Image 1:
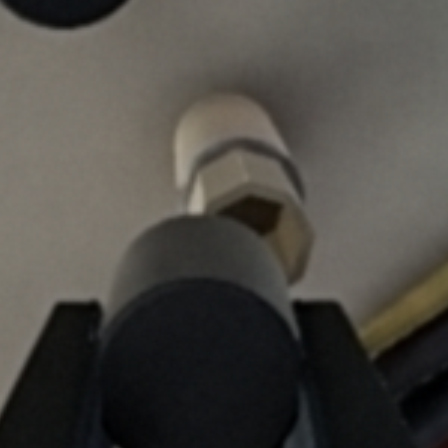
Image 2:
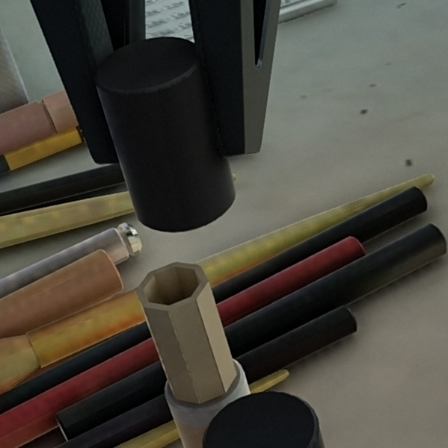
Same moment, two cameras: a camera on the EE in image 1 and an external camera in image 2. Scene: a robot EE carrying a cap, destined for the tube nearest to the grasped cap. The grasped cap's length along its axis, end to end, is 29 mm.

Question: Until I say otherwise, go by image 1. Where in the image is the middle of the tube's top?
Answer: (253, 242)
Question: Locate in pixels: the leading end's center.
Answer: (198, 299)
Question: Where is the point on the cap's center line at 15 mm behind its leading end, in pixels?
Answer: (198, 339)
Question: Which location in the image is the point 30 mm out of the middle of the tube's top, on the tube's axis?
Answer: (271, 308)
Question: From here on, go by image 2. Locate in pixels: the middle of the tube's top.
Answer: (172, 285)
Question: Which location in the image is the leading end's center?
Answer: (186, 203)
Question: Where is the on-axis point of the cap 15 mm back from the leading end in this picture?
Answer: (167, 133)
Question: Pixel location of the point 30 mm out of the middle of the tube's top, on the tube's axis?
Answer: (129, 155)
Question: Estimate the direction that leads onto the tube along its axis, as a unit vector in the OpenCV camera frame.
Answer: [0.19, 0.76, 0.62]
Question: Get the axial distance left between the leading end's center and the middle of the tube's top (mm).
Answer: 17.2
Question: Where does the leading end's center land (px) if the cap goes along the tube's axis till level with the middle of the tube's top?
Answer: (208, 275)
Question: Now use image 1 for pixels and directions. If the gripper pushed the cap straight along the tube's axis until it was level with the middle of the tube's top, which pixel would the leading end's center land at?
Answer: (195, 262)
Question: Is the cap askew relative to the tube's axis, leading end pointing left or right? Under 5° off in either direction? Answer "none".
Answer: none
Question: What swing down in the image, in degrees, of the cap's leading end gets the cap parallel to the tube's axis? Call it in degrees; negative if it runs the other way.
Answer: 0
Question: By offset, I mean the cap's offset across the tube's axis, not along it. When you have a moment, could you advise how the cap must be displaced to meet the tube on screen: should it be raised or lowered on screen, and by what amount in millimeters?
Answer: Raised, 2.4 mm
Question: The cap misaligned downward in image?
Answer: Yes
